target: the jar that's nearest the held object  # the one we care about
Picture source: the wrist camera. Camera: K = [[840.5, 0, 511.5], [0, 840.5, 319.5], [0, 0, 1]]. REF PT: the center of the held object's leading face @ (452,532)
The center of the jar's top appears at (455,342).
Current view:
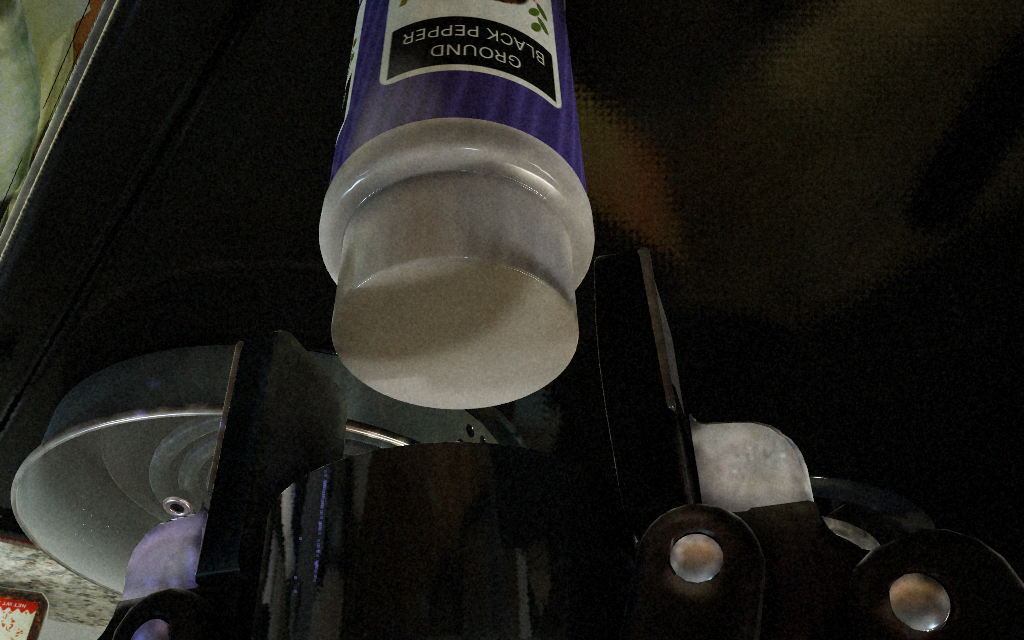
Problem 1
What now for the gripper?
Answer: Move the held object 6.7 mm away from the viewer. Then push it straight on.

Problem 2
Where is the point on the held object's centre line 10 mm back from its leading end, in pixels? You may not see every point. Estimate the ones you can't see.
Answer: (452,612)

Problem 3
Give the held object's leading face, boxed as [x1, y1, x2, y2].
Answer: [267, 441, 631, 598]

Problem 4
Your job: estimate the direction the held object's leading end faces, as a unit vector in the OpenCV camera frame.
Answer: [-0.04, -0.78, 0.62]

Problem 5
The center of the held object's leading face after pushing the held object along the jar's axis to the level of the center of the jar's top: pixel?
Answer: (456,315)
